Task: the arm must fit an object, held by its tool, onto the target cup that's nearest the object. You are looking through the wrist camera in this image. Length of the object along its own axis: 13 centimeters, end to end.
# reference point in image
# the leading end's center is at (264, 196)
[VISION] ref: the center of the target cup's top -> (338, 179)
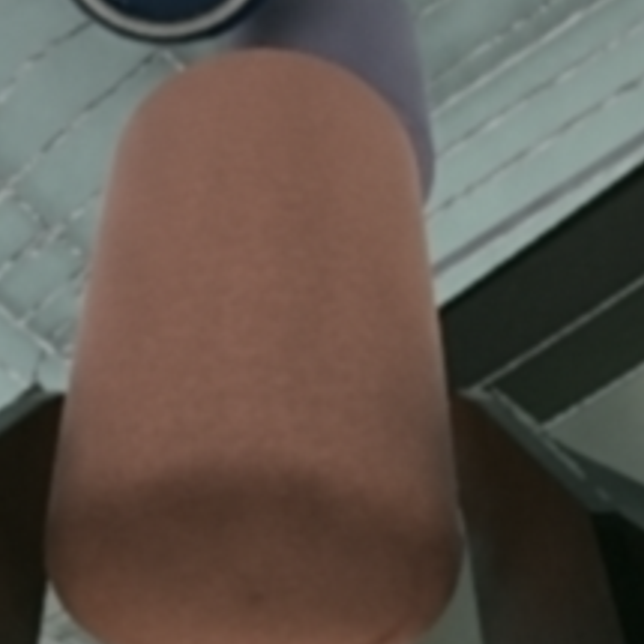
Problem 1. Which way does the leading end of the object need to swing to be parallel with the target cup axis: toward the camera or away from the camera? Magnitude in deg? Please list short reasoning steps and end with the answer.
Leading end at (264, 196)
50 mm back along its center line: (260, 299)
If it were straight, that would be at (258, 301)
The difference has a component of 1.5 px toward the camera
At about 3.56 px/mm, that's 1.5 / 3.56 = 0.4 mm
Its back end leans asin(0.4 / 50) = 0° that way
=> 0°
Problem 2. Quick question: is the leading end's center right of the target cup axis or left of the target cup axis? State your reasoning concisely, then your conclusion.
Leading end at (264, 196), target cup at (338, 179)
Gap along the axis ≈ 21.0 mm
Pushed straight on, it lands at (265, 164)
Its miss has a component of 72.4 px left
Scale that way ≈ 3.28 px/mm
Offset = 72.4 / 3.28 = 22.1 mm
=> left
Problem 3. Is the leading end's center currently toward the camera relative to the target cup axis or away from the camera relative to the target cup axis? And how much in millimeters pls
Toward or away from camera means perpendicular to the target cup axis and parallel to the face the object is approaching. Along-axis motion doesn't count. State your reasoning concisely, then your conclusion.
Leading end at (264, 196), target cup at (338, 179)
Gap along the axis ≈ 21.0 mm
Pushed straight on, it lands at (265, 164)
Its miss has a component of 17.9 px toward the camera
Scale that way ≈ 2.92 px/mm
Offset = 17.9 / 2.92 = 6.1 mm
=> toward, 6.1 mm
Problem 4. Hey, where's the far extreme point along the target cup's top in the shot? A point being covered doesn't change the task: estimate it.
(338, 260)
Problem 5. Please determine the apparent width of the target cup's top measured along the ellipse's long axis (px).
189 px
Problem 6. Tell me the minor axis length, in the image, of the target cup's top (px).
168 px
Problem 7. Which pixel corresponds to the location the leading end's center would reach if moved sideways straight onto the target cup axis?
(342, 213)
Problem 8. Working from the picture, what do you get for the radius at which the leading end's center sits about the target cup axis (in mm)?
22.9 mm
